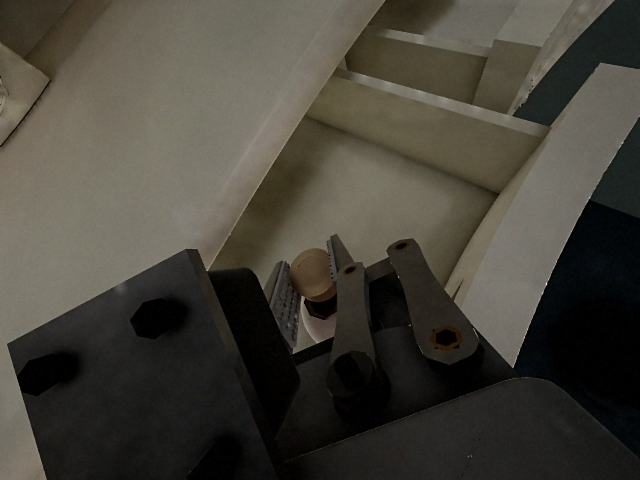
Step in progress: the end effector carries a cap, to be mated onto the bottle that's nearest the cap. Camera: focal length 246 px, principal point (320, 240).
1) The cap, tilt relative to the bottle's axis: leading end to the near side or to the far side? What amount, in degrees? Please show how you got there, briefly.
Leading end at (320, 278)
10 mm back along its center line: (314, 273)
If it were straight, that would be at (315, 275)
The difference has a component of 1.4 px to the far side
At about 1.6 px/mm, that's 1.4 / 1.6 = 0.9 mm
Its rear end leans asin(0.9 / 10) = 5° that way, so its leading end points to the near side
Answer: near side, 5°
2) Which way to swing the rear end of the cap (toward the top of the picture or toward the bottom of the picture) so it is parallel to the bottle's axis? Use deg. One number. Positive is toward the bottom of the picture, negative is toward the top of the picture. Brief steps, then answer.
Leading end at (320, 278)
10 mm back along its center line: (314, 273)
If it were straight, that would be at (315, 275)
The difference has a component of 1.9 px toward the top of the picture
At about 1.73 px/mm, that's 1.9 / 1.73 = 1.1 mm
Its rear end leans asin(1.1 / 10) = 6° that way, so its leading end points toward the bottom of the picture
Answer: 6
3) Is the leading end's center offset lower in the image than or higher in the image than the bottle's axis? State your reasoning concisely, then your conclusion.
Leading end at (320, 278), bottle at (321, 300)
Gap along the axis ≈ 7.7 mm
Pushed straight on, it lands at (323, 280)
Its miss has a component of 19.5 px toward the top of the picture
Scale that way ≈ 1.59 px/mm
Offset = 19.5 / 1.59 = 12.3 mm
Answer: higher
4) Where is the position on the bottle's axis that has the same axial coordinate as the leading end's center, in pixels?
(317, 299)
